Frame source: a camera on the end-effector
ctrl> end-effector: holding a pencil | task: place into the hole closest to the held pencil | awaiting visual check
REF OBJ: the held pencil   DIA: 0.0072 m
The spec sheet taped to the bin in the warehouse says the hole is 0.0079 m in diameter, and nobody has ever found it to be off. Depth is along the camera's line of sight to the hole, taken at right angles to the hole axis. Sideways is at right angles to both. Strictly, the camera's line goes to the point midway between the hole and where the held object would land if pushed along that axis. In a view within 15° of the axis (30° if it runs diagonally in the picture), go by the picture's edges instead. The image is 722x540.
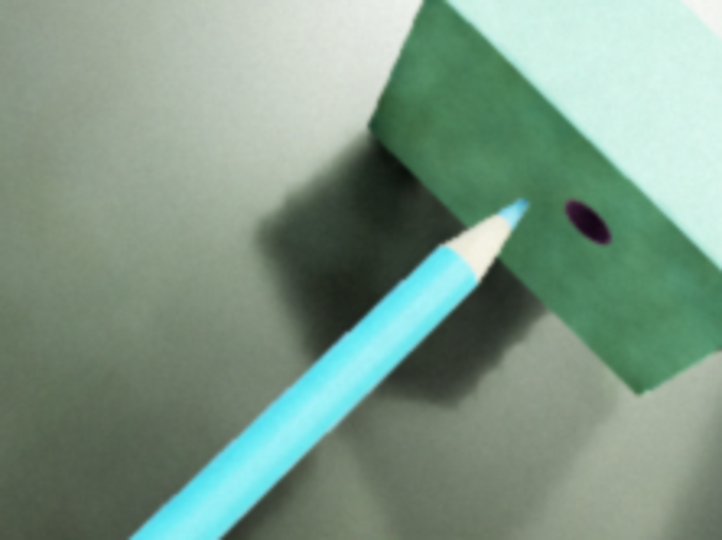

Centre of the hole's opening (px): (588, 222)
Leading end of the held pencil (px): (526, 200)
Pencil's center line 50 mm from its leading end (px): (263, 453)
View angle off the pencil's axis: 63 degrees
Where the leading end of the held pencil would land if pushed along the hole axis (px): (551, 176)
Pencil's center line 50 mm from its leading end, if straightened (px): (263, 458)
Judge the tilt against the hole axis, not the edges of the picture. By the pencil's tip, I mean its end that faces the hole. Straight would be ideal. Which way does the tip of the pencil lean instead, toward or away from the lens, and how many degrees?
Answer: Away from the lens, 3°
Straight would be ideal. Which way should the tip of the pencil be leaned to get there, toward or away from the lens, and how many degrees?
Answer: Toward the lens, 3°
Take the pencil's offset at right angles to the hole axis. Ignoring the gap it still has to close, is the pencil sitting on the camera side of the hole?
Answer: Yes
